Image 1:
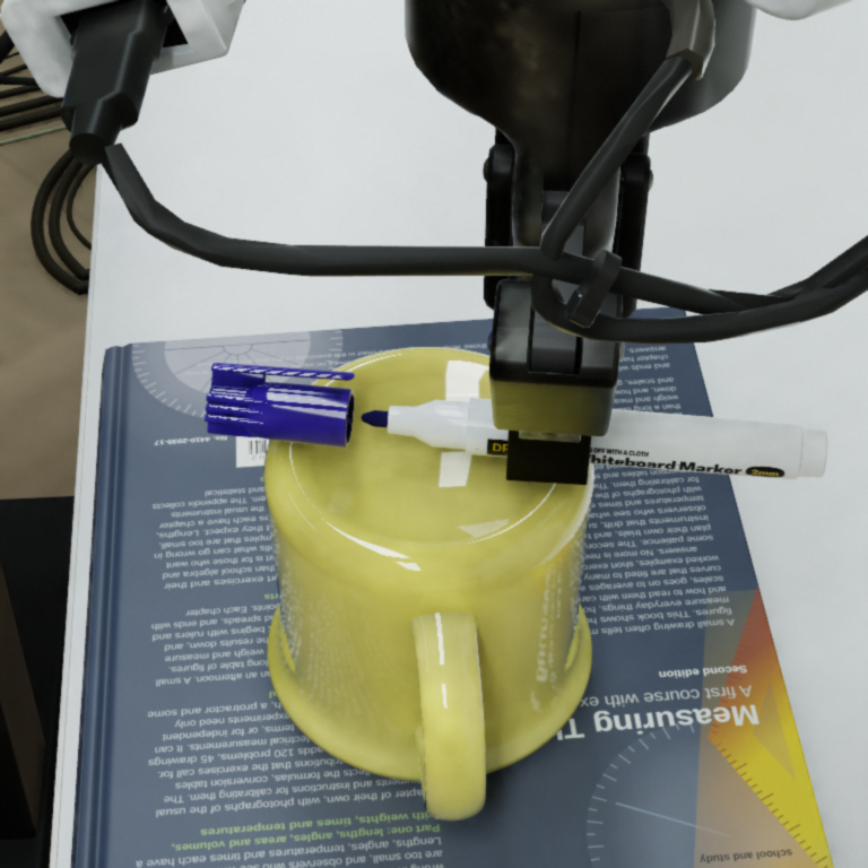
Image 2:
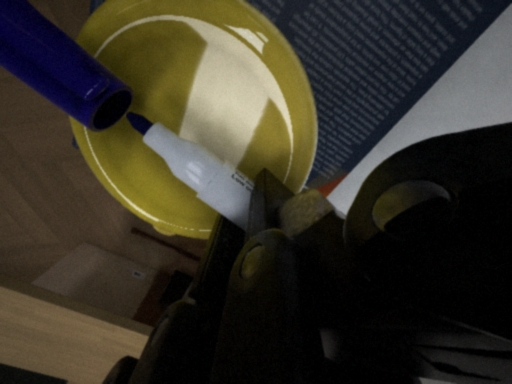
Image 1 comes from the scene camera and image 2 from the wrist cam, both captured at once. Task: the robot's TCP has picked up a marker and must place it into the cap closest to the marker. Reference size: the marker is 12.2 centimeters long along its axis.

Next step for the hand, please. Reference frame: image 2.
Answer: It's lined up and straight, so push it straight in.
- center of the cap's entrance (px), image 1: (349, 418)
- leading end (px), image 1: (360, 417)
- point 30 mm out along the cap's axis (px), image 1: (462, 429)
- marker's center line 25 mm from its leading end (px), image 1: (454, 424)
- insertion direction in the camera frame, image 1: [-0.99, -0.10, 0.07]
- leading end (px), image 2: (126, 113)
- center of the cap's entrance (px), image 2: (113, 110)
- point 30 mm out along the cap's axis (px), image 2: (204, 179)
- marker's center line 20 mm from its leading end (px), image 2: (188, 160)
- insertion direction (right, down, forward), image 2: [-0.73, -0.60, -0.32]
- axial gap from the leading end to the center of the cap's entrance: 3 mm
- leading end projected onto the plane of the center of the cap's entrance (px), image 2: (117, 105)
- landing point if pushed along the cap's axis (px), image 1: (350, 416)
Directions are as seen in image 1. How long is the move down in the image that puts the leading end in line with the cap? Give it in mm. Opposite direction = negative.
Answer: +1
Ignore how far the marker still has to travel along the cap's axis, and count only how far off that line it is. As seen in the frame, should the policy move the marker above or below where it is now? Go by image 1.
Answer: Below
